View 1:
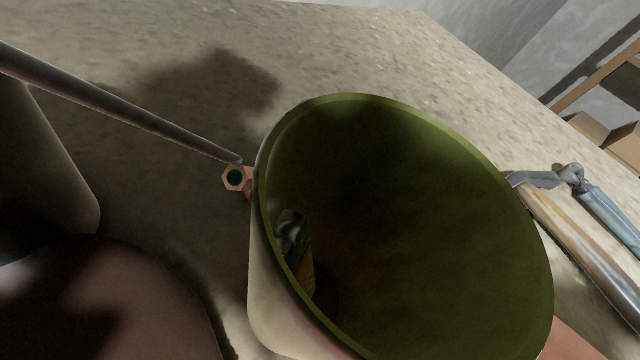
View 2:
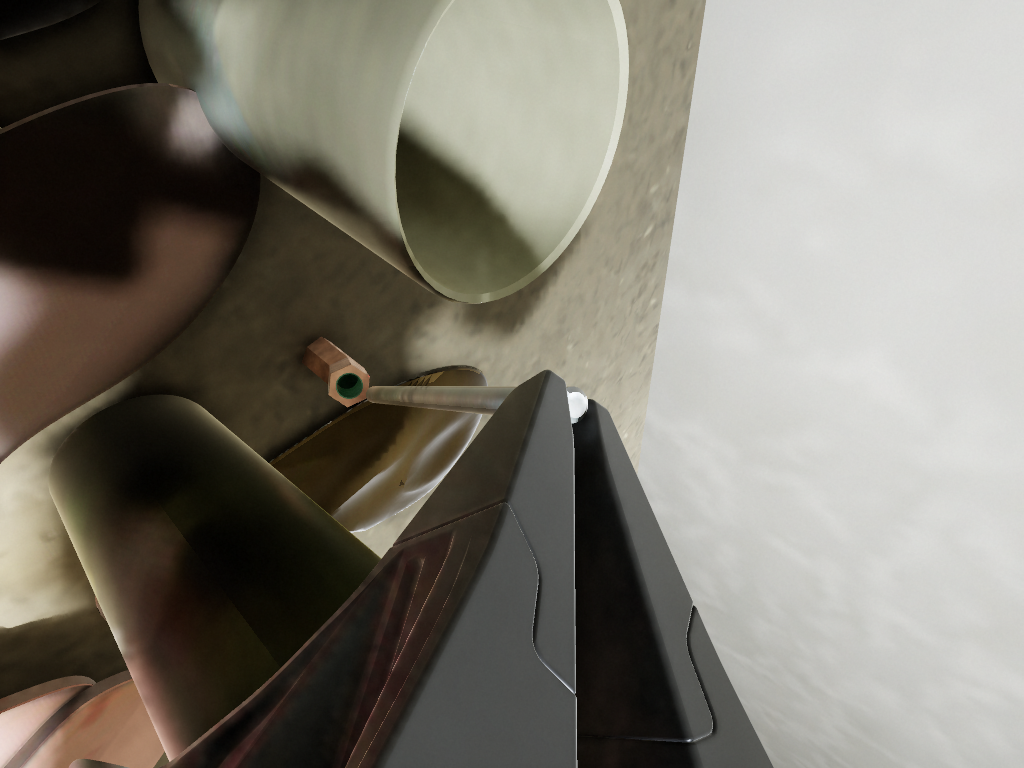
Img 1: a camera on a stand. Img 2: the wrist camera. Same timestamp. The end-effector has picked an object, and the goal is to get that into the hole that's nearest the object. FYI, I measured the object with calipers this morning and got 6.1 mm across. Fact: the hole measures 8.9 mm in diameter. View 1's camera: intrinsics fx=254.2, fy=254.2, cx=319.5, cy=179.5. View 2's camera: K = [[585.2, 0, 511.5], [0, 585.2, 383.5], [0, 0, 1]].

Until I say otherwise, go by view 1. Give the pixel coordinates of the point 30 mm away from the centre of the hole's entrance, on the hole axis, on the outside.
[202, 175]

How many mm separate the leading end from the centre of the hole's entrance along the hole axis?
1.9 mm

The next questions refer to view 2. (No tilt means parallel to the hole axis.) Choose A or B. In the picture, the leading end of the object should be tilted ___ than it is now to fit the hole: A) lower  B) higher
B

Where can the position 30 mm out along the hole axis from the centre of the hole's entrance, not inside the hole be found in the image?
[353, 397]

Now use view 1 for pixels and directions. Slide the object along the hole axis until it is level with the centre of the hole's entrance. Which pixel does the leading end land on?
[239, 161]

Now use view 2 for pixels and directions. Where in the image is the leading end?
[373, 394]

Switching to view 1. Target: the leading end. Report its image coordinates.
[238, 161]

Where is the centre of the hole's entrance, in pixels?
[234, 177]

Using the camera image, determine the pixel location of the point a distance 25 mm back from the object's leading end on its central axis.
[207, 147]

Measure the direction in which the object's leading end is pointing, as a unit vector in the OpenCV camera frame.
[0.26, 0.18, 0.95]

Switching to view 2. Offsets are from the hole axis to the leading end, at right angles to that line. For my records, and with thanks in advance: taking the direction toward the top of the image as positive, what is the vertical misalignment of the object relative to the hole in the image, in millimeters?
-3.4 mm

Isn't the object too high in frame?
No

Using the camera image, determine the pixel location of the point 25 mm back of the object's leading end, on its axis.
[391, 395]

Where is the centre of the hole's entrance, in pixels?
[349, 385]

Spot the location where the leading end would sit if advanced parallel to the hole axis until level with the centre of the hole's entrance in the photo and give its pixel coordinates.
[373, 393]

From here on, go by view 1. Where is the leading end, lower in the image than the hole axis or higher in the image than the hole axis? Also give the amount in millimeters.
9.0 mm higher

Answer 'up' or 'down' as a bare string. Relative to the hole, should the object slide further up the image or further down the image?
down
